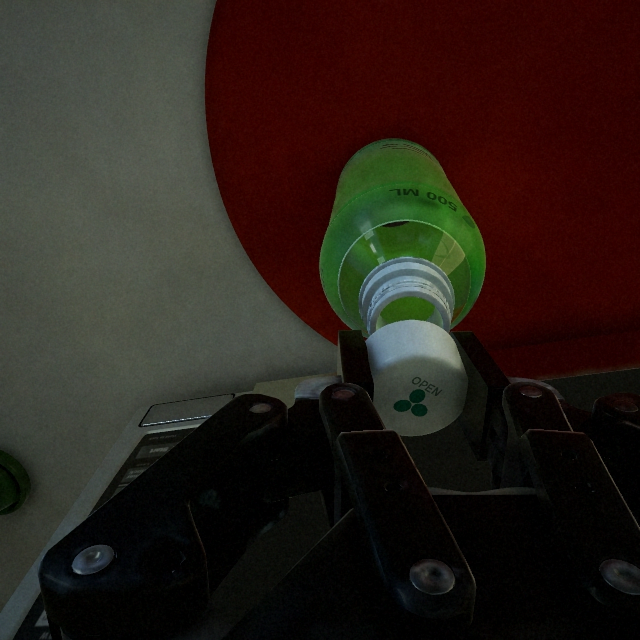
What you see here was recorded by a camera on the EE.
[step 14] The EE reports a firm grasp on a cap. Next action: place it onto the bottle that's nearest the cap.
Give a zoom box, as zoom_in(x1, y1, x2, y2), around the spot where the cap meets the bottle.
zoom_in(310, 280, 500, 470)
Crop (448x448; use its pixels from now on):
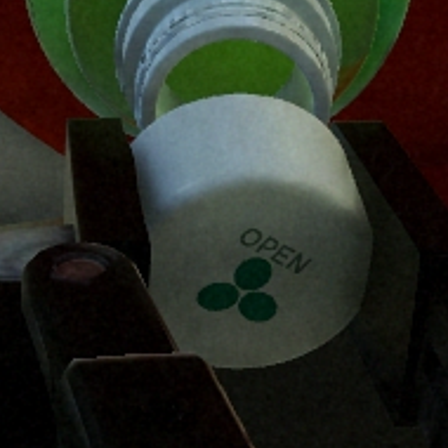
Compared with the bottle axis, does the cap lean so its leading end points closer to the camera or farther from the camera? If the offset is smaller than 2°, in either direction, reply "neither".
closer
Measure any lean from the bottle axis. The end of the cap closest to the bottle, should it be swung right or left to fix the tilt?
It should be swung right.
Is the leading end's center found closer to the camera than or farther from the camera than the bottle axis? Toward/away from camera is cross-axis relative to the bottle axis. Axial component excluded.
farther
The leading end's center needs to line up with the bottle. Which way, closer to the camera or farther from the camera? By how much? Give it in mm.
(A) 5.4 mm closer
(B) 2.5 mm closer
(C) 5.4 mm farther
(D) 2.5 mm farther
A
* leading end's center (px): x=228, y=189
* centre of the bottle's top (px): x=234, y=112
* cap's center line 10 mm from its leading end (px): x=240, y=239
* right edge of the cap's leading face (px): x=348, y=171
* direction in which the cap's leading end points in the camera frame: [-0.01, -0.53, 0.85]
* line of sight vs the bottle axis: 25°
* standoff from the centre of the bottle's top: 10.9 mm
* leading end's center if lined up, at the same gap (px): x=239, y=149
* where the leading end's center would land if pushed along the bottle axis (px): x=224, y=150
